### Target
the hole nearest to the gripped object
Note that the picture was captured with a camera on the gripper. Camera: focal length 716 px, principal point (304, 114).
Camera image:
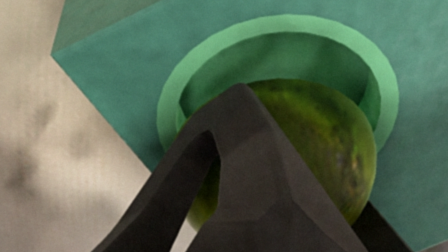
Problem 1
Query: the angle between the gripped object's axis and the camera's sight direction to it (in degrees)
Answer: 41°

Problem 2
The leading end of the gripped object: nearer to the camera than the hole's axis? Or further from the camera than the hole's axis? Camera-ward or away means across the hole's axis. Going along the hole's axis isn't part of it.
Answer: Further

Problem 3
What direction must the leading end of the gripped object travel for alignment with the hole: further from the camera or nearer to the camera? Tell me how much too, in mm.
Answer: Nearer, 5.9 mm

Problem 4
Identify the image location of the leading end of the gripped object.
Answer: (273, 160)

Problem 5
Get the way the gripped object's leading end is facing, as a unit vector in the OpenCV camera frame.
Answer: [-0.13, -0.59, 0.79]

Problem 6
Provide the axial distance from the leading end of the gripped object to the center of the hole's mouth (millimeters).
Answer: 7.4 mm

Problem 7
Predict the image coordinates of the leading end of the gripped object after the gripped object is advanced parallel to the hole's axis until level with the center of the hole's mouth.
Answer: (269, 139)

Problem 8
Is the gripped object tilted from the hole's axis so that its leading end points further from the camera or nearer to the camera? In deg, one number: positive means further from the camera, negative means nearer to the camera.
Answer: +1
